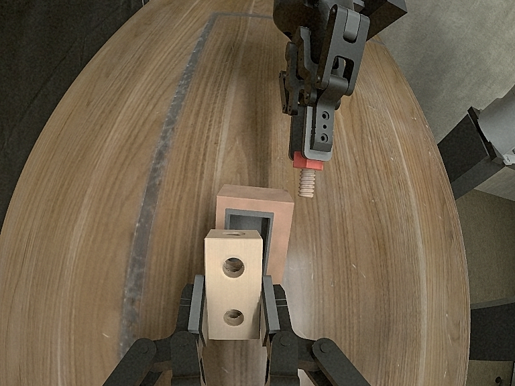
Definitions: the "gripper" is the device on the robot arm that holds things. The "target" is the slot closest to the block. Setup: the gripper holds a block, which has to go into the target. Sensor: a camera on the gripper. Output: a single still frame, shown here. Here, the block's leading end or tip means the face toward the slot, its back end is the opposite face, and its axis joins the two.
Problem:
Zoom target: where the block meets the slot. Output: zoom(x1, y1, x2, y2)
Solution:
zoom(160, 190, 310, 340)
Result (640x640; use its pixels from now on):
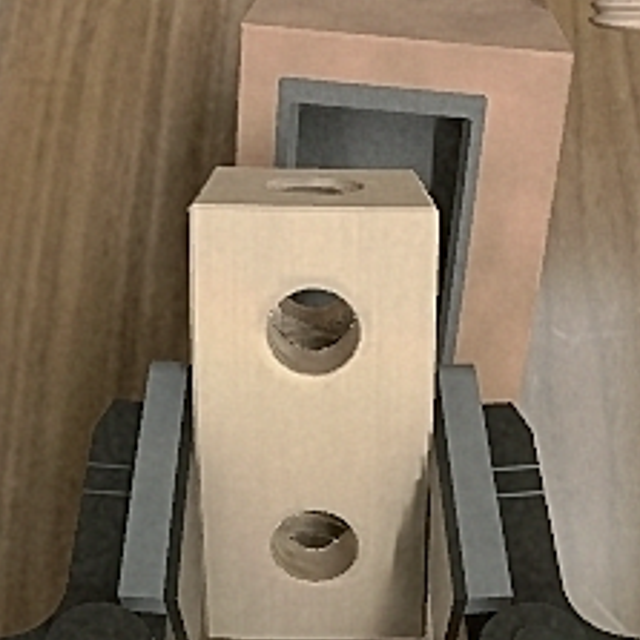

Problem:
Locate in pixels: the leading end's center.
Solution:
[313, 365]

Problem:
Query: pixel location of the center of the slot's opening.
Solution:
[366, 274]

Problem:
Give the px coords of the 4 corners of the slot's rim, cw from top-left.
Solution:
[289, 101], [472, 118], [434, 419], [275, 405]

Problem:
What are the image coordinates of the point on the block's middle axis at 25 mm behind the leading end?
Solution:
[313, 430]

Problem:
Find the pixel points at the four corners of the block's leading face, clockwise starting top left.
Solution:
[213, 166], [415, 169], [407, 538], [222, 537]

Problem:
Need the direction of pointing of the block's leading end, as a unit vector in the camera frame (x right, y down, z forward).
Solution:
[-0.10, 0.00, 1.00]

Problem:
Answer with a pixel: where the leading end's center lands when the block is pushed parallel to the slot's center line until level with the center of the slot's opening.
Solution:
[329, 272]

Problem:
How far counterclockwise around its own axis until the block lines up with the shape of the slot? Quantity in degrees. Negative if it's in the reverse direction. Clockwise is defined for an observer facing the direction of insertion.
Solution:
-3

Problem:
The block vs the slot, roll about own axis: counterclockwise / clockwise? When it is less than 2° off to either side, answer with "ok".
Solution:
counterclockwise

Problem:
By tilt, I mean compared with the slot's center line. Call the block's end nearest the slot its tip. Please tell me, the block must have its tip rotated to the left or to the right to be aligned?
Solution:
To the right.

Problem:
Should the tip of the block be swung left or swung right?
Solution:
It should be swung right.

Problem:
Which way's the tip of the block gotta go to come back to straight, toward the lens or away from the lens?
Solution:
Toward

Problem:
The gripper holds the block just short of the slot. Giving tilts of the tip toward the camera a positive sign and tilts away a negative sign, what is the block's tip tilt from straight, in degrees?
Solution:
-14°

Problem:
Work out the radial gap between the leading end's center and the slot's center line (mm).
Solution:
6.7 mm
